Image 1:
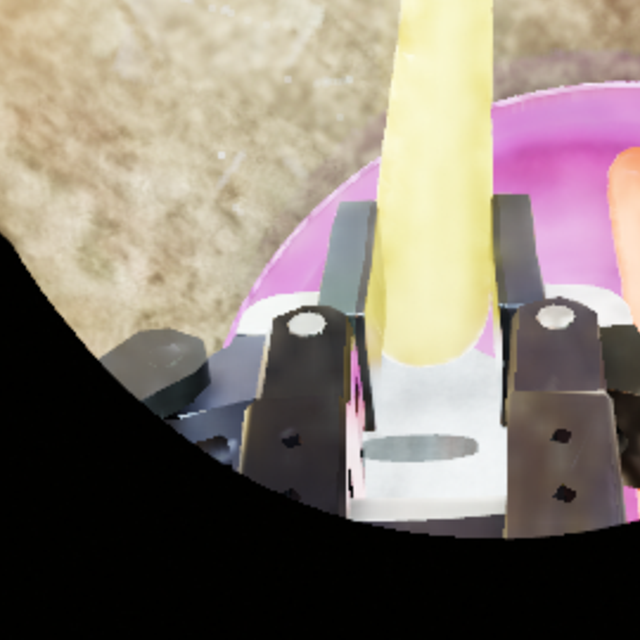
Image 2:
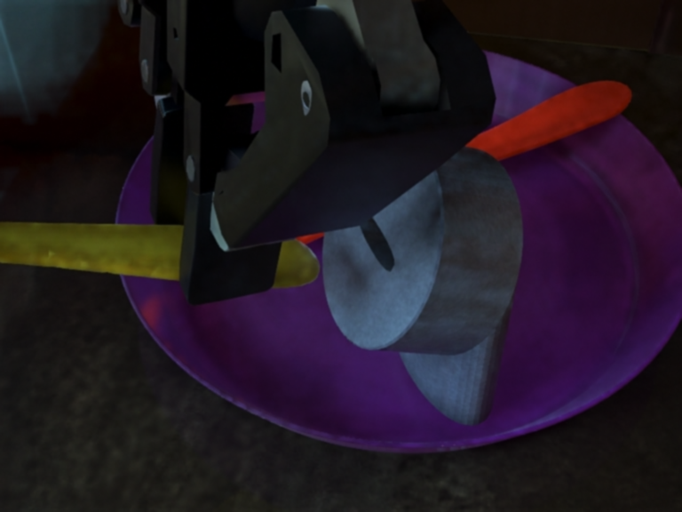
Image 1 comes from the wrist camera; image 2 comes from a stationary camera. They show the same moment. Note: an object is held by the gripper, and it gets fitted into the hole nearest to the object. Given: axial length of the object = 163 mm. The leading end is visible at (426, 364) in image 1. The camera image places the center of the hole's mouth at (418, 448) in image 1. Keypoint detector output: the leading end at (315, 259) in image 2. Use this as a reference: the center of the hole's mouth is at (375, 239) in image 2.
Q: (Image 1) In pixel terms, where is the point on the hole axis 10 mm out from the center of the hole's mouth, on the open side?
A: (422, 416)

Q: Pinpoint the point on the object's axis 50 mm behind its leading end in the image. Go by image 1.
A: (428, 154)

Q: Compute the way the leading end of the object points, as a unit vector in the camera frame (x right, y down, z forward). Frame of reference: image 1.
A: [0.02, 0.74, 0.67]

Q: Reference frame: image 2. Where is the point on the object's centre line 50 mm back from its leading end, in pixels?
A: (130, 253)

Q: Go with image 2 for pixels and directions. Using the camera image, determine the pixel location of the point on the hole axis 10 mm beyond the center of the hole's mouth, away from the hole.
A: (343, 235)

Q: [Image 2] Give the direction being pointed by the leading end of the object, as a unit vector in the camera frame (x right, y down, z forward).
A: [0.85, 0.03, 0.52]

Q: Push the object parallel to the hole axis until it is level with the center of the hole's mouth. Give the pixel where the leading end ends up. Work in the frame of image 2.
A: (358, 265)

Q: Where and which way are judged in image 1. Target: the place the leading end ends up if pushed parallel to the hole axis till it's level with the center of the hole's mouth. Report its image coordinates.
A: (421, 406)

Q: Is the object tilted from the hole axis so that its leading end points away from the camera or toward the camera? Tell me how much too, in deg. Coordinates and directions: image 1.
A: toward, 2 degrees

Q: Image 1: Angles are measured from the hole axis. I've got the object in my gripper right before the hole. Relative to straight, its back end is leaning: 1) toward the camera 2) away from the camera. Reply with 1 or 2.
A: 2

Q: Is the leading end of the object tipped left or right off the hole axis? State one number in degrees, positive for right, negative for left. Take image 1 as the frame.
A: 4

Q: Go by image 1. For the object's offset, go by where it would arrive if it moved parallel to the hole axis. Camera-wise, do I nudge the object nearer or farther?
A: nearer

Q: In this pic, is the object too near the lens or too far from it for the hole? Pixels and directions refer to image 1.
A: Too far
